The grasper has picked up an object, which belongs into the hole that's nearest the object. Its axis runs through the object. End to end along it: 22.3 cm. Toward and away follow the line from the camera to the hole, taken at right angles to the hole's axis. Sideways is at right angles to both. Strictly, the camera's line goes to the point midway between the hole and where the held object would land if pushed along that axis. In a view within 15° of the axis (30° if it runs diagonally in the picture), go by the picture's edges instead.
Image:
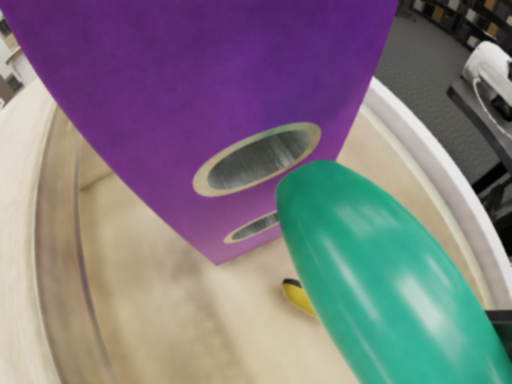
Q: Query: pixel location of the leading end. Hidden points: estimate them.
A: (301, 173)
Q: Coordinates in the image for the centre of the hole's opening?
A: (261, 161)
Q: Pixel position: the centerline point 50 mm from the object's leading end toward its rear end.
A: (385, 284)
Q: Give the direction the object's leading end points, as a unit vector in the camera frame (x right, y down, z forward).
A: [-0.42, -0.69, 0.58]
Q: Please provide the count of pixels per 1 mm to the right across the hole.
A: 2.6
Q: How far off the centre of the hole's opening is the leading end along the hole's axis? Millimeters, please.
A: 10 mm
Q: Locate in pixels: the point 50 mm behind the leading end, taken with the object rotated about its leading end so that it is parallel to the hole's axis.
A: (371, 289)
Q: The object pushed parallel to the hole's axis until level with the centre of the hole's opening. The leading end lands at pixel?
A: (288, 154)
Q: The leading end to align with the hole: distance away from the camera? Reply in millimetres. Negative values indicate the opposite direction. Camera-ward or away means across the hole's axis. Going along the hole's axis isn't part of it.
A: -7
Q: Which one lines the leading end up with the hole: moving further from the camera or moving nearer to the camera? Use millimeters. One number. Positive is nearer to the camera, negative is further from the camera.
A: 7
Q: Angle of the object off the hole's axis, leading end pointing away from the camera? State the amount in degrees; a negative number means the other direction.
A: 10
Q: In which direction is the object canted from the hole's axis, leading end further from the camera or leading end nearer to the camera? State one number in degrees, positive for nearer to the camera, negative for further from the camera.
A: -10
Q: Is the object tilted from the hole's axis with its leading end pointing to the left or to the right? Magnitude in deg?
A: Left, 4°
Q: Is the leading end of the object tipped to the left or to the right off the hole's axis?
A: Left
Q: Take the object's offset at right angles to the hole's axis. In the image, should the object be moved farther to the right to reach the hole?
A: No
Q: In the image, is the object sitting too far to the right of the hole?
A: Yes
